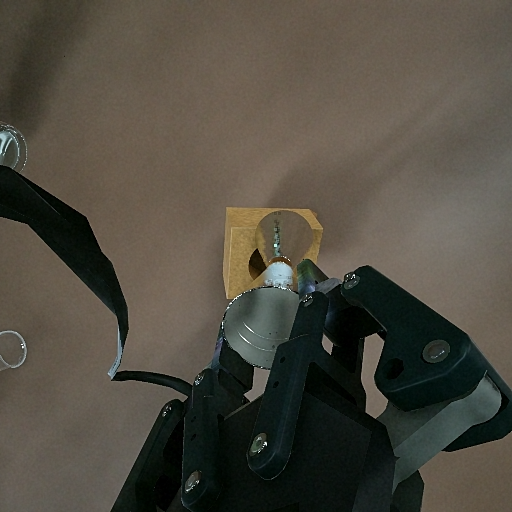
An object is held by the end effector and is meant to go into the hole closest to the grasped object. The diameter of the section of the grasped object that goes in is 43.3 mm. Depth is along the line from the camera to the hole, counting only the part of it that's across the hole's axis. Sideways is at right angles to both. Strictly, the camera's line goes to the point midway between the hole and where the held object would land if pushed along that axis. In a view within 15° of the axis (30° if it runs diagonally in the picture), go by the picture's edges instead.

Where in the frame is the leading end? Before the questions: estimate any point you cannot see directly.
(283, 237)
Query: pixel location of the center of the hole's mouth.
(276, 264)
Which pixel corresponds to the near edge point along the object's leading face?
(273, 211)
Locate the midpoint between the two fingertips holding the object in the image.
(272, 301)
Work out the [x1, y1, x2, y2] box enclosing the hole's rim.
[248, 239, 303, 287]
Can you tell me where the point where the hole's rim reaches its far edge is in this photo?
(286, 285)
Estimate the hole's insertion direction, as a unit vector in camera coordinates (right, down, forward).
[-0.16, -0.49, 0.86]
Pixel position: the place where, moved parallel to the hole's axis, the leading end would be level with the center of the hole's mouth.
(281, 233)
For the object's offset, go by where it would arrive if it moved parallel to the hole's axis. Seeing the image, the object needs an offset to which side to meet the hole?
The left
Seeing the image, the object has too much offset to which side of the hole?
The right
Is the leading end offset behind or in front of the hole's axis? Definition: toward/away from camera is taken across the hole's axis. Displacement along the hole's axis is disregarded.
In front
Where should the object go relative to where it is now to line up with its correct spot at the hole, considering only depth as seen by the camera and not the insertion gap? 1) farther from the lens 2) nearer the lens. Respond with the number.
1
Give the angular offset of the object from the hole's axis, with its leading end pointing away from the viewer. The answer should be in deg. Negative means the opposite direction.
+11
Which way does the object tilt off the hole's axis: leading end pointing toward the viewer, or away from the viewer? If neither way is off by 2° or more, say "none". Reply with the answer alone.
Away
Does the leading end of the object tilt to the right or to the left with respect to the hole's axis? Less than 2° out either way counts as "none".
Right
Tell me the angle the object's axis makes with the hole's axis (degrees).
17°
